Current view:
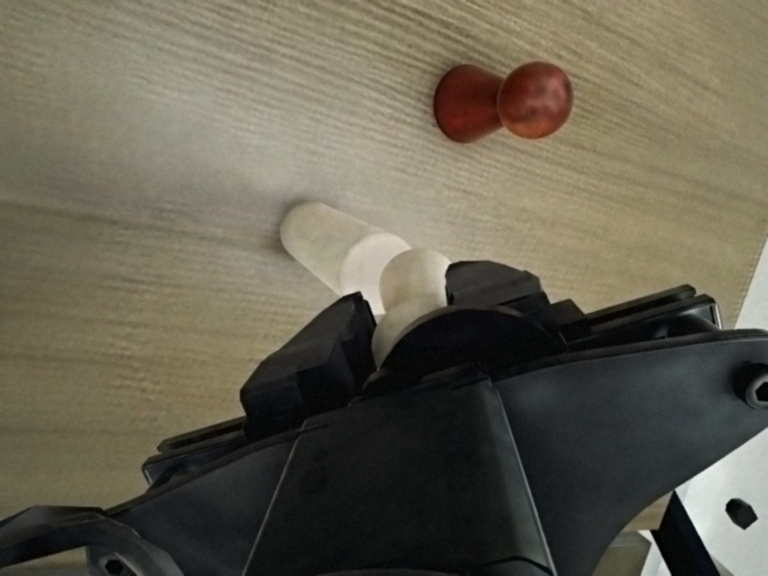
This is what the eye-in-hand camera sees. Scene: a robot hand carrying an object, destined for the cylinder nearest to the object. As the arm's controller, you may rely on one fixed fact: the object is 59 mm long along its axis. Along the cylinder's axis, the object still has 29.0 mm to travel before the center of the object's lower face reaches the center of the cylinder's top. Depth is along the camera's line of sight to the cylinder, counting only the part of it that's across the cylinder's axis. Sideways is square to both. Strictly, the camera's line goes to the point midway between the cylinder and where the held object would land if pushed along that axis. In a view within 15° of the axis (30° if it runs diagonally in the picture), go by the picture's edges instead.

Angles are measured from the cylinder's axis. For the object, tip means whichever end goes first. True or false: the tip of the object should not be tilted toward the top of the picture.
True
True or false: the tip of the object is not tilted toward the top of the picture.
False
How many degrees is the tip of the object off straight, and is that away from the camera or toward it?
23°, away from the camera
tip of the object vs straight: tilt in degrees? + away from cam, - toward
+23°
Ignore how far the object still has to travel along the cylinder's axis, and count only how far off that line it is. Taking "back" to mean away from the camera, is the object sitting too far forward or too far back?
too far forward
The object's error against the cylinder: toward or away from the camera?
Toward
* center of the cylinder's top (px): (381, 275)
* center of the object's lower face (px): (419, 287)
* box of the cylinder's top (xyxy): [341, 233, 418, 315]
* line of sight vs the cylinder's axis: 27°
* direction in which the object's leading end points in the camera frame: [0.06, -0.27, 0.96]
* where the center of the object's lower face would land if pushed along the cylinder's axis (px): (382, 265)
